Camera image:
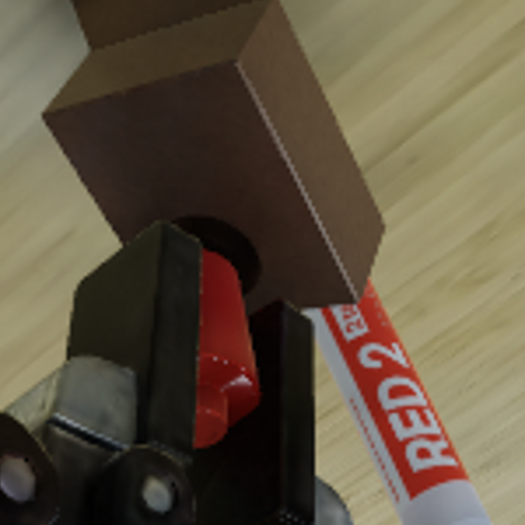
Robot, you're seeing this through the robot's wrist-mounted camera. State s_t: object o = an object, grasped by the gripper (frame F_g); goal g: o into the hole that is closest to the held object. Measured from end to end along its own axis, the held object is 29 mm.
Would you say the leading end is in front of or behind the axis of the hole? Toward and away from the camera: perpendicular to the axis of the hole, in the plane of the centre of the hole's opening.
In front

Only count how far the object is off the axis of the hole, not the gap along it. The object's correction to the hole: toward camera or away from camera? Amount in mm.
Away from camera, 2 mm.

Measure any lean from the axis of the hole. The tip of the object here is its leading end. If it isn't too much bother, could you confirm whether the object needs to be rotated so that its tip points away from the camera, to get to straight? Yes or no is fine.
No

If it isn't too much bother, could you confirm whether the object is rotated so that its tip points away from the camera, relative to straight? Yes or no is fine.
Yes

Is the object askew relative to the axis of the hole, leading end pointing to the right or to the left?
Left

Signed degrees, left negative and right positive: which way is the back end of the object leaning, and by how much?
+20.1°
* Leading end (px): [189, 284]
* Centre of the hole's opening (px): [209, 258]
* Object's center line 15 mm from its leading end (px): [192, 356]
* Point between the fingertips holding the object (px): [196, 302]
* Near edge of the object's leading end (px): [204, 247]
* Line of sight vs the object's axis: 44.0°
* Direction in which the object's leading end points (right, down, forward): [-0.04, -0.70, 0.71]
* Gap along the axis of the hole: 9 mm
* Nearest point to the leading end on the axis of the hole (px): [190, 296]
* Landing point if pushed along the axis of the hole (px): [208, 246]
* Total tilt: 21.5°
